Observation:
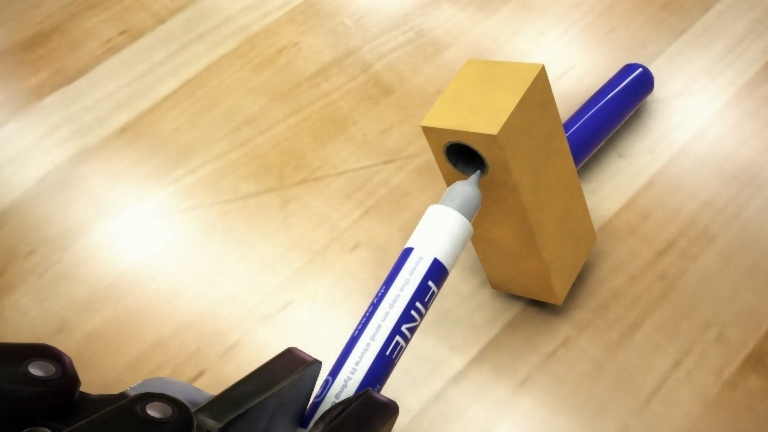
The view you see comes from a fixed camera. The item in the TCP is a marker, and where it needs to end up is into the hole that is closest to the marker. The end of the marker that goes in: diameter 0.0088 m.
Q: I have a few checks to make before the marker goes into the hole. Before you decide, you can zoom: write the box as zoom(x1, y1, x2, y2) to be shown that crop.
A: zoom(400, 110, 580, 290)
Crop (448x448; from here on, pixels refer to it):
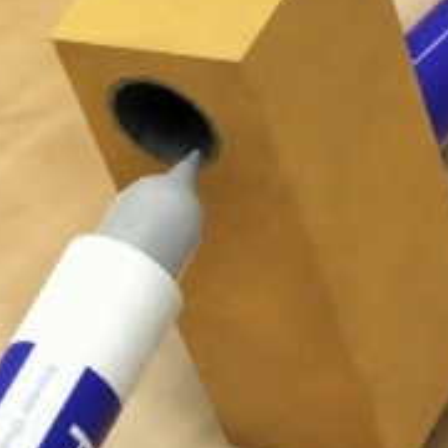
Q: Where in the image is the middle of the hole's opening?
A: [163, 123]
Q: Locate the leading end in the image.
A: [197, 152]
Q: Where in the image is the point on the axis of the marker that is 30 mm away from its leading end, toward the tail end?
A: [46, 408]
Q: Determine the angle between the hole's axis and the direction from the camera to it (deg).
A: 56°
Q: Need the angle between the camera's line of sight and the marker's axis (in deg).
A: 61°
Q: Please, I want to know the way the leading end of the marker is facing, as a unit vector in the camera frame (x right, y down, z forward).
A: [0.49, -0.77, 0.40]
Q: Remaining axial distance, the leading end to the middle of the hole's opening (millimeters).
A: 2 mm
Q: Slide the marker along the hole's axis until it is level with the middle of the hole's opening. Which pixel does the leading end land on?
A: [206, 140]
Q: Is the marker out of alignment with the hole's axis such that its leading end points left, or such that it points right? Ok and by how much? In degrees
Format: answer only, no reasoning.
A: Left, 3°
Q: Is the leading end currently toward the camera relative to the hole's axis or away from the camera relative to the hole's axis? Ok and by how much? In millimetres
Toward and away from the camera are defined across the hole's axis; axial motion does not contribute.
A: Toward, 2 mm
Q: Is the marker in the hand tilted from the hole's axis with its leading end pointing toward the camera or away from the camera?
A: Toward
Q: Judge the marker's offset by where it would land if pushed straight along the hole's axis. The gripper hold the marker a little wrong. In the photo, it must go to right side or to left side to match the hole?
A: Left side
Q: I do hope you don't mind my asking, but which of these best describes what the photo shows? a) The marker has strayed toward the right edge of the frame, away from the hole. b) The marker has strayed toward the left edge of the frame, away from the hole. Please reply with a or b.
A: a
